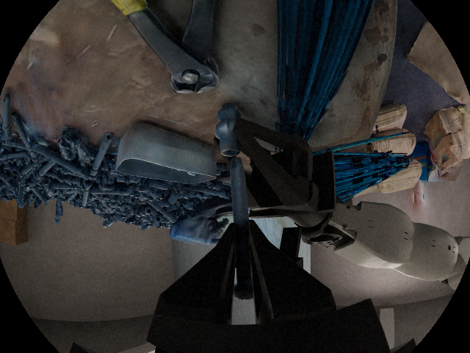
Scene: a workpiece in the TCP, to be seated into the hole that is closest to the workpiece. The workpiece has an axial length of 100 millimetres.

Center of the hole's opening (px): (230, 153)
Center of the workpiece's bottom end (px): (236, 158)
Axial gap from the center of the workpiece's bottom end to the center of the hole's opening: 5.0 mm
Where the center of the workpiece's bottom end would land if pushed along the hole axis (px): (236, 152)
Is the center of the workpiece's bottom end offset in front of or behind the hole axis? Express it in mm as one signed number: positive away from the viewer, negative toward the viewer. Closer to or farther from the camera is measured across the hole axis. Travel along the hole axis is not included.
-0.9
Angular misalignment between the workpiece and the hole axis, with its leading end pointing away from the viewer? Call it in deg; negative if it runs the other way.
1
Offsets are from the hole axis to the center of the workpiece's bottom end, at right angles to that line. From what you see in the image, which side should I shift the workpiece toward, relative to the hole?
The left
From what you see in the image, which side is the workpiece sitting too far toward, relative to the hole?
The right
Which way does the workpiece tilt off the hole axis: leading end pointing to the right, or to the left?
Left
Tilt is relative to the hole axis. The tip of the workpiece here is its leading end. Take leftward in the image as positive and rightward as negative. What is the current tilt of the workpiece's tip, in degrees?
2°
